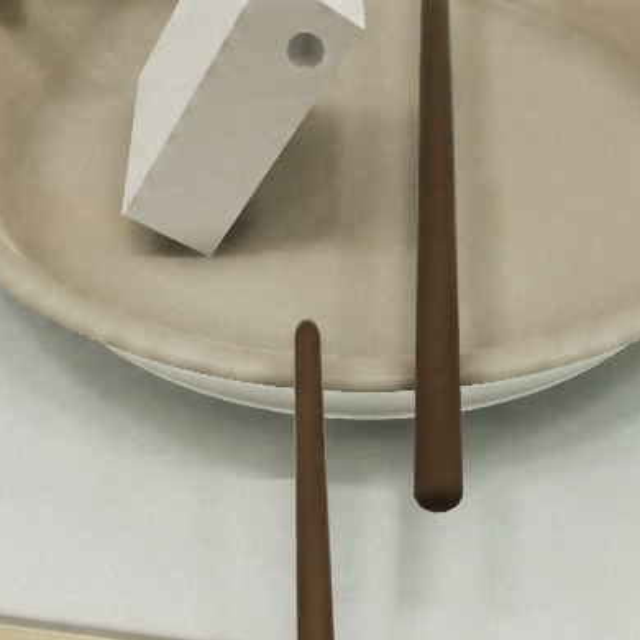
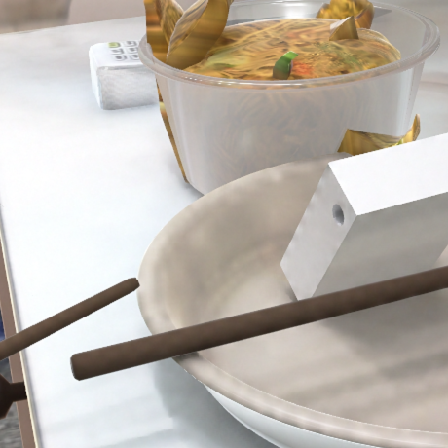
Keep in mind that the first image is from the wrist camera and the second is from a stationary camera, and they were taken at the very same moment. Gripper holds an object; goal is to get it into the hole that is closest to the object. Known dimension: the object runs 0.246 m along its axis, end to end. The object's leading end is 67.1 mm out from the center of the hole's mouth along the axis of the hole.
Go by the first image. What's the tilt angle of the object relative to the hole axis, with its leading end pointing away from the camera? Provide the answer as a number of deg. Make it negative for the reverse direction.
-13

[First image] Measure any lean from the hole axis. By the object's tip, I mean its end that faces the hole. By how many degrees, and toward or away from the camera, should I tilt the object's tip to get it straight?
13 degrees, away from the camera.
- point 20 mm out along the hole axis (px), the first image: [306, 116]
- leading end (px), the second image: [137, 281]
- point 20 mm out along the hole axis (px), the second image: [280, 229]
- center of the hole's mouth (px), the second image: [338, 214]
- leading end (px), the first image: [307, 324]
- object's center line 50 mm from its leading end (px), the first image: [315, 626]
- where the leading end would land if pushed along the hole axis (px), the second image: [337, 228]
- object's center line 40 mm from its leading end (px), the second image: [13, 344]
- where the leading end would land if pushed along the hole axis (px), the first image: [305, 75]

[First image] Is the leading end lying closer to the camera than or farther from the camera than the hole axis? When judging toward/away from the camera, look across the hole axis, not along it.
farther

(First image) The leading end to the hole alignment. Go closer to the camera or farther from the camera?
closer
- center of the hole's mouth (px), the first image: [305, 51]

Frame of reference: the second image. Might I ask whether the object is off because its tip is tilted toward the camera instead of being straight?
Yes
